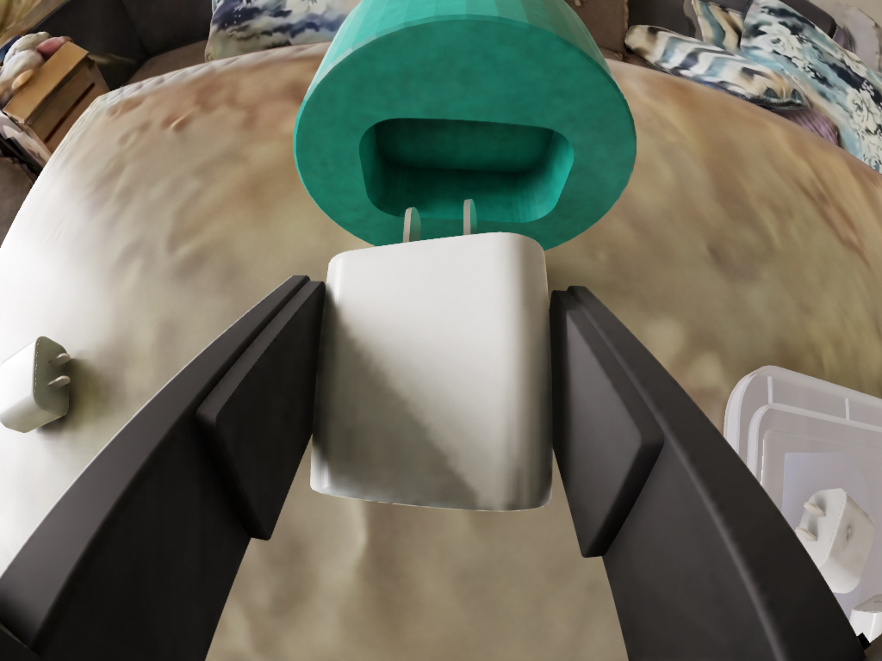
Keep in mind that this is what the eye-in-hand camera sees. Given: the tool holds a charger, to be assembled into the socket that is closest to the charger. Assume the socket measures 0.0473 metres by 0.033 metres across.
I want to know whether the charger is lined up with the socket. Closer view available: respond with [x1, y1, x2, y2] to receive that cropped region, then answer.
[220, 10, 740, 530]
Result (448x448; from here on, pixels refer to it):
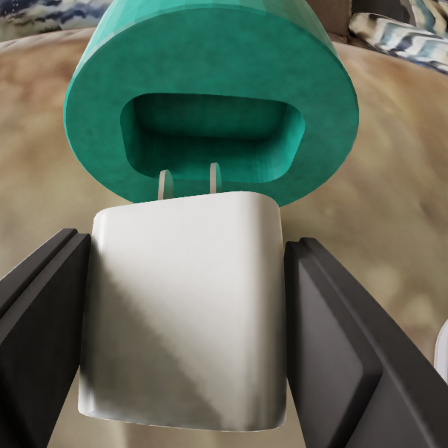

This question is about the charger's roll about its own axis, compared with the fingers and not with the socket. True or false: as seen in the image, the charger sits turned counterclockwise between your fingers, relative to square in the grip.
True

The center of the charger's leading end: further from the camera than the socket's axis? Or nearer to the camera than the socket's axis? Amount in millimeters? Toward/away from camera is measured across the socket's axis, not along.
nearer, 0.1 mm

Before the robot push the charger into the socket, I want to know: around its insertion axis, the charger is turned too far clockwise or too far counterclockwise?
Too far counterclockwise

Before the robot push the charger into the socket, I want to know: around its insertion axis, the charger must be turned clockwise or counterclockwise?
Clockwise

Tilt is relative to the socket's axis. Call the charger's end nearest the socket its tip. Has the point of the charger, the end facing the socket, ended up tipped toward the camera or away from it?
Toward the camera

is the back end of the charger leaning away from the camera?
yes

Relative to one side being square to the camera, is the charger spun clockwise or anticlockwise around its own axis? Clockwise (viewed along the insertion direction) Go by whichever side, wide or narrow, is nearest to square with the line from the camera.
anticlockwise

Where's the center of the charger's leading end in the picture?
[191, 168]

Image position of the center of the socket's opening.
[211, 142]

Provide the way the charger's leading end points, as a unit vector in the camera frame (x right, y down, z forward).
[0.03, -0.96, 0.26]

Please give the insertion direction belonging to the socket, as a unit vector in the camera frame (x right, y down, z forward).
[0.03, -0.93, 0.37]

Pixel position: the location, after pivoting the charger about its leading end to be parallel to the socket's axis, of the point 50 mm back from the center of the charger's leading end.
[183, 376]

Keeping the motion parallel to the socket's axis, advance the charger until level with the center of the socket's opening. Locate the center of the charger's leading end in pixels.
[192, 142]
